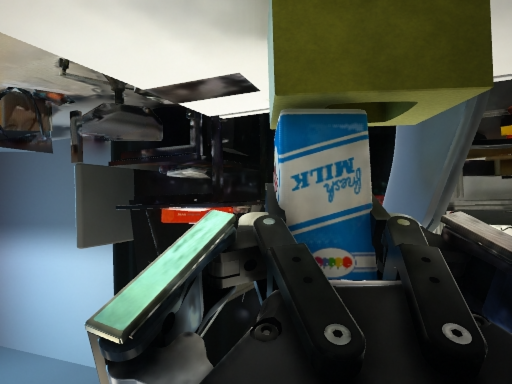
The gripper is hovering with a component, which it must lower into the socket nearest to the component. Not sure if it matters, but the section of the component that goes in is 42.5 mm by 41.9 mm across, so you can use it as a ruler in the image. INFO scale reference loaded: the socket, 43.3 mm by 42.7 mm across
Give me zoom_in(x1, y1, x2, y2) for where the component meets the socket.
zoom_in(180, 60, 460, 340)
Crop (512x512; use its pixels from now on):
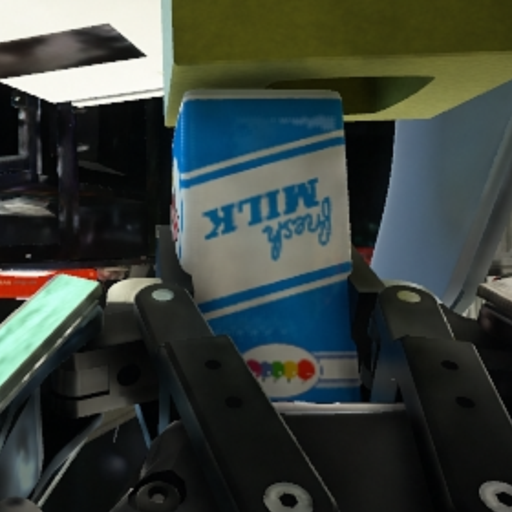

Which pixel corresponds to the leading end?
x=248, y=117

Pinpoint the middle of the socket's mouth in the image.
x=330, y=99

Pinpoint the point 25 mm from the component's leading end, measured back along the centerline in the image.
x=251, y=207

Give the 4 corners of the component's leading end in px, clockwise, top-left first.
x=183, y=86, x=343, y=86, x=299, y=142, x=172, y=142

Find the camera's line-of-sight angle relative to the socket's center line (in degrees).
77

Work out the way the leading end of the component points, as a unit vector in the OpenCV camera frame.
[0.00, -0.98, 0.18]

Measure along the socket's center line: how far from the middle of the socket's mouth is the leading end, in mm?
4.6 mm

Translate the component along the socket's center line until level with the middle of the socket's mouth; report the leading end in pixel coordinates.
x=247, y=100

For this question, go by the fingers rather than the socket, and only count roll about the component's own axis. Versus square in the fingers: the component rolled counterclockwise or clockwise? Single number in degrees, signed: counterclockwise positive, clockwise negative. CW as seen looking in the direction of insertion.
0

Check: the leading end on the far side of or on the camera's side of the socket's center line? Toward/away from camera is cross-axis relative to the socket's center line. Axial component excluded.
Camera's side

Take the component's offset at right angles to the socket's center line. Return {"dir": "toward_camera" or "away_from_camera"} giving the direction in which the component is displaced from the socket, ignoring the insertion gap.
{"dir": "toward_camera"}

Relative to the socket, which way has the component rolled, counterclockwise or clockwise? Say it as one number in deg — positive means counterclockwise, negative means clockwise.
-2

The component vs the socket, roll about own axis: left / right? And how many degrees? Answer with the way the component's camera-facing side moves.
2° right

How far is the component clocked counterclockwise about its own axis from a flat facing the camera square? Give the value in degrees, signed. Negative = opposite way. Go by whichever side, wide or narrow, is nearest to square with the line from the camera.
-11

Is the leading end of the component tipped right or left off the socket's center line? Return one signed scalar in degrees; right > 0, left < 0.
-1

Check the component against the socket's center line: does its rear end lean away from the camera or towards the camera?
Towards
